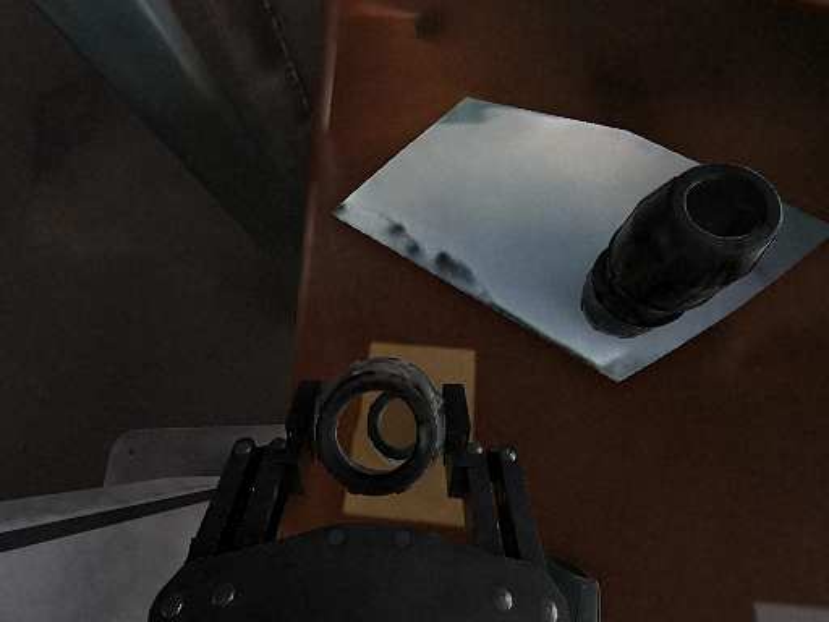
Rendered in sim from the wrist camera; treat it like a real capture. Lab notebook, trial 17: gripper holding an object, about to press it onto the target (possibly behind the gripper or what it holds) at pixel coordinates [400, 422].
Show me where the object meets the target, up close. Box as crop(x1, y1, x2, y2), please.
crop(290, 350, 480, 540)
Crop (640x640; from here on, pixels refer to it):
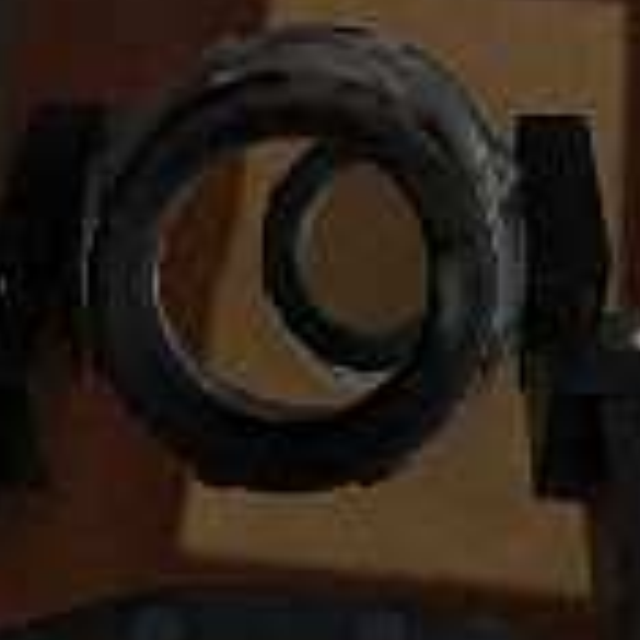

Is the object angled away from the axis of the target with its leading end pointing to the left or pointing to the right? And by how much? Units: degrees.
left, 9°

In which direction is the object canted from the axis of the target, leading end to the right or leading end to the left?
left

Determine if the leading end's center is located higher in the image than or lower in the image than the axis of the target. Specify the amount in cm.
higher, 0.08 cm

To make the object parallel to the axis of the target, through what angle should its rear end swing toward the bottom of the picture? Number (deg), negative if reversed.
-8

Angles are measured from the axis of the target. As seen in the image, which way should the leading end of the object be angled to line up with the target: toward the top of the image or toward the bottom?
bottom
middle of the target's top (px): (374, 244)
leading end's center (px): (317, 226)
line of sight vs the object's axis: 6°
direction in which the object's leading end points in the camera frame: [-0.03, 0.16, 0.99]
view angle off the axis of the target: 10°

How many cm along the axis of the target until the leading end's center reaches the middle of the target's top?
Unclear from nearly end-on: roughly 2.30 to 4.40 cm. A look from the side would help.
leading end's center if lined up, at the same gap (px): (317, 233)
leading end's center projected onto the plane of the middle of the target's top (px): (374, 239)
